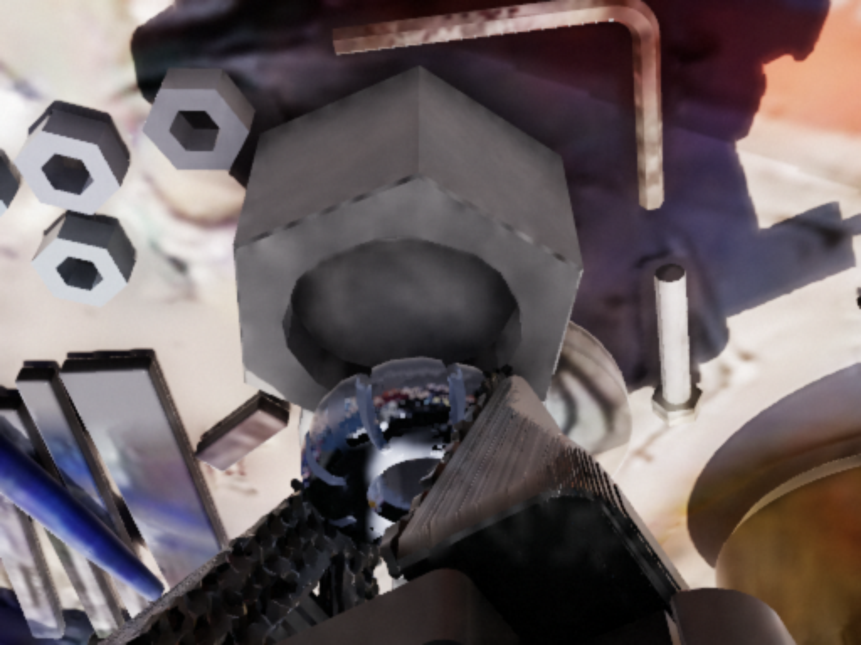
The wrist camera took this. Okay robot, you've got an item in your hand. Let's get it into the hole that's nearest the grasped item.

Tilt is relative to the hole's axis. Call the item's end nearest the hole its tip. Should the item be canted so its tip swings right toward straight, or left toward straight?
Right
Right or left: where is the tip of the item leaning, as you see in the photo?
left
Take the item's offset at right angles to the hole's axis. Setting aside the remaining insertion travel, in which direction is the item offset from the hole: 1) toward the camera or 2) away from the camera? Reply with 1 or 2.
2
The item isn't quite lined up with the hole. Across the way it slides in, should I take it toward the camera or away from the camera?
toward
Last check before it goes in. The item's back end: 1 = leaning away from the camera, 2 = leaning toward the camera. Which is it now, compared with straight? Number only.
2
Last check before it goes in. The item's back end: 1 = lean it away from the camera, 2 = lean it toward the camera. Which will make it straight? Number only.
1
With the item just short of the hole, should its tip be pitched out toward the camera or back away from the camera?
Out toward the camera
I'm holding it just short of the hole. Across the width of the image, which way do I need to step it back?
To the left.
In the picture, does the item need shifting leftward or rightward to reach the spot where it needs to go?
It needs shifting leftward.
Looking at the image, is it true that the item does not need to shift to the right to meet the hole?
Yes
